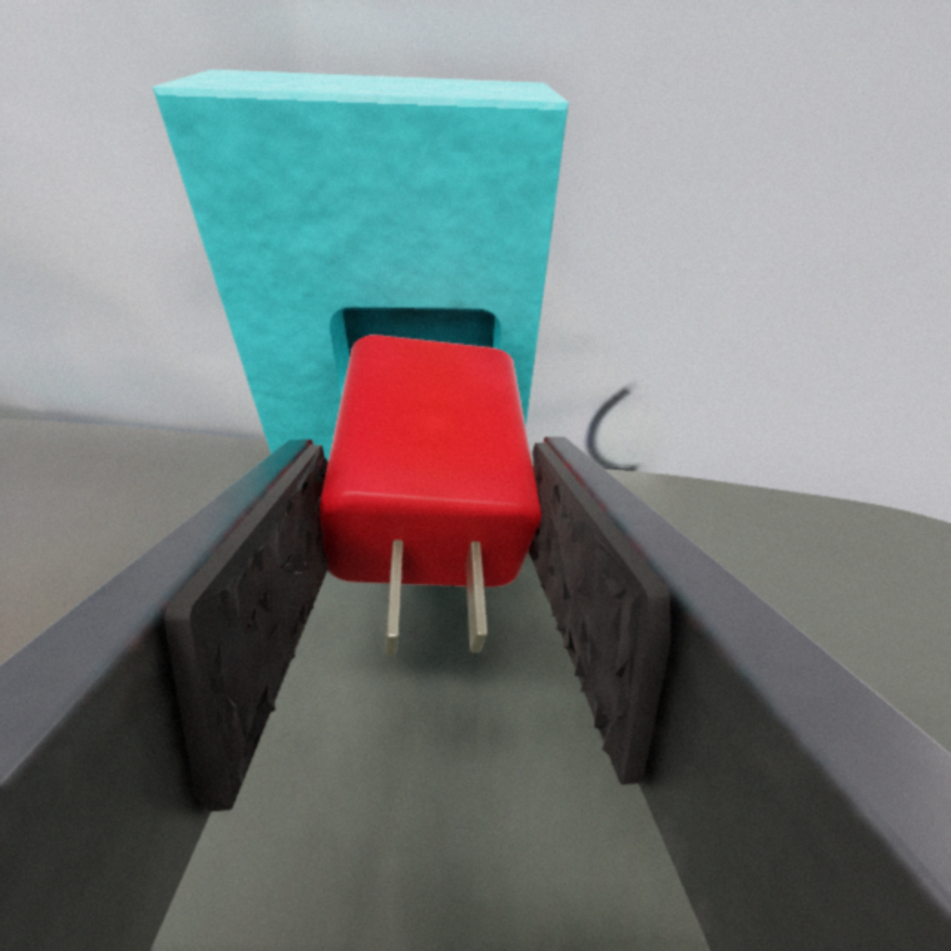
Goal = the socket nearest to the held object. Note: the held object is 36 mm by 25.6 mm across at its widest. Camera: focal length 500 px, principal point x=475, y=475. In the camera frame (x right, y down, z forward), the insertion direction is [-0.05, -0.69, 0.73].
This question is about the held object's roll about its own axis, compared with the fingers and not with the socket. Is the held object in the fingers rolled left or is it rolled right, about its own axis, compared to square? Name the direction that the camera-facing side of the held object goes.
Right
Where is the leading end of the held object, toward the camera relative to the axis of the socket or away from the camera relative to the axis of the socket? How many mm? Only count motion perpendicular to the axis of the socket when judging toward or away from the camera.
3 mm away
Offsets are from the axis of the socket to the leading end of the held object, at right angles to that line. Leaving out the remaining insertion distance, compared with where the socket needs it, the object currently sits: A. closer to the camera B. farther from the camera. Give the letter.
B
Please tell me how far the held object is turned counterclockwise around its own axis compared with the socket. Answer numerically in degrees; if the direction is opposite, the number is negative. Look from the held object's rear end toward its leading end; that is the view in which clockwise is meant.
-7
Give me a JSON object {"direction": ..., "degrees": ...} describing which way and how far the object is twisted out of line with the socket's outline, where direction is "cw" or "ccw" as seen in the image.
{"direction": "cw", "degrees": 7}
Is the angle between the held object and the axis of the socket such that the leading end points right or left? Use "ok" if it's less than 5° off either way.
ok
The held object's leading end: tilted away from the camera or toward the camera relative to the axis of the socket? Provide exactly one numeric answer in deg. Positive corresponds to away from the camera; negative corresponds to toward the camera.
-4
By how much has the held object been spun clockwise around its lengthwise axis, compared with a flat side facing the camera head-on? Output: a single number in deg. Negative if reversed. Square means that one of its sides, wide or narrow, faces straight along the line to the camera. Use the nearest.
5
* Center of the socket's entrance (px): x=418, y=364
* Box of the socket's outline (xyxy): [325, 306, 503, 412]
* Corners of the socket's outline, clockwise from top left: x=325, y=306, x=503, y=308, x=495, y=412, x=344, y=412
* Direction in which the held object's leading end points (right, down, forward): [-0.05, -0.73, 0.68]
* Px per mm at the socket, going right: 4.3
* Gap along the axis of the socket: 4 mm
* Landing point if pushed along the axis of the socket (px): x=431, y=376
